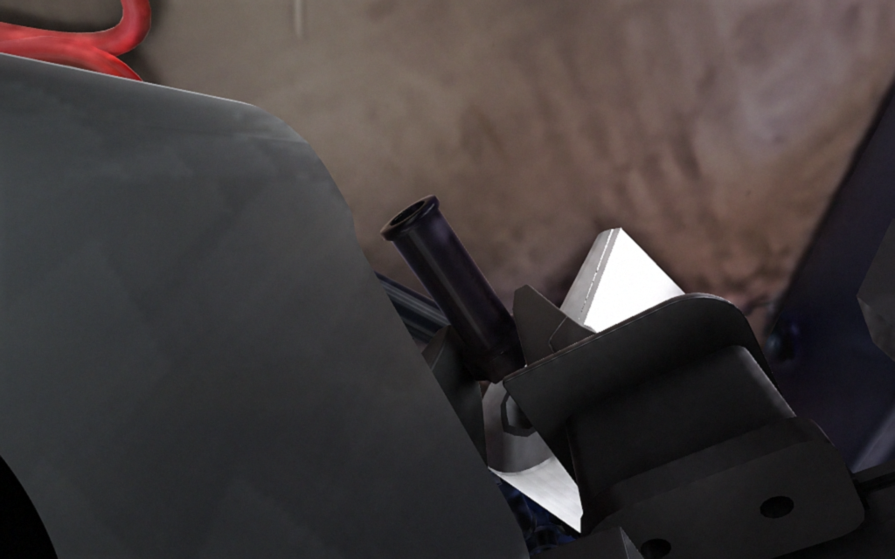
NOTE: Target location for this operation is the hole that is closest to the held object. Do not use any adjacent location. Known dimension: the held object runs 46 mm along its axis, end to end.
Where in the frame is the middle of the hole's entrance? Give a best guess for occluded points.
[535, 392]
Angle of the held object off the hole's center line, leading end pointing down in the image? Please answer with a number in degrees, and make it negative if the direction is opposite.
14
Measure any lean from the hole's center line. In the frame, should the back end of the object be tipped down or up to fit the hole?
down
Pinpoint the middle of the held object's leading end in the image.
[508, 358]
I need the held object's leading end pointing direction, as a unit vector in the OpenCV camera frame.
[0.54, 0.78, 0.31]
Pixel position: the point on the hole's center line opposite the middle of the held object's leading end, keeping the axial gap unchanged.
[509, 371]
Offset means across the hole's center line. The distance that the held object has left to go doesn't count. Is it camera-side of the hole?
No.
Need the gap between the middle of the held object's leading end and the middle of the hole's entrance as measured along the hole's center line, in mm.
10 mm
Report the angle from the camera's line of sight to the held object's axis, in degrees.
62 deg
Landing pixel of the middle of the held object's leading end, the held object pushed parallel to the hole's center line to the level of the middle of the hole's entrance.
[533, 379]
